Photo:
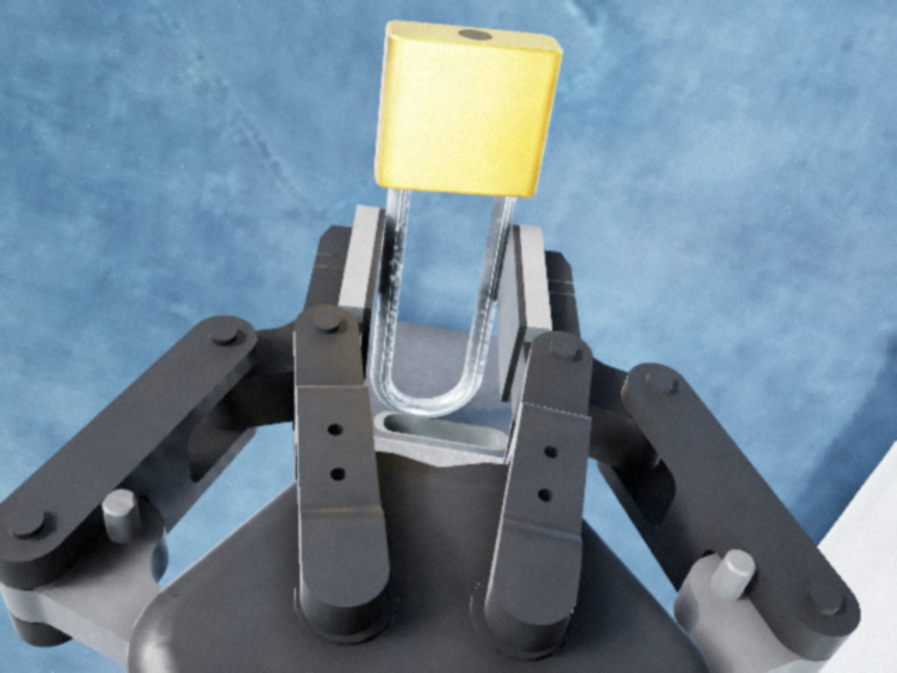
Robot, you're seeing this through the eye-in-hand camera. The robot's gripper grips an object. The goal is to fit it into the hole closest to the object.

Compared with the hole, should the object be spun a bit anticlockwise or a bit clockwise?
clockwise
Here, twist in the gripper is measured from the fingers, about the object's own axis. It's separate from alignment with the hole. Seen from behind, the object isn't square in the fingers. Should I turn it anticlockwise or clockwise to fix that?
clockwise
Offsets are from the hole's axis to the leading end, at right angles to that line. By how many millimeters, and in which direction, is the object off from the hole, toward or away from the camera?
2 mm away from the camera
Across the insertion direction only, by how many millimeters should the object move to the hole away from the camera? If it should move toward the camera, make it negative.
-2 mm
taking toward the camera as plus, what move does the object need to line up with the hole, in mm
+2 mm
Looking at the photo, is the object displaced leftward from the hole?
Yes
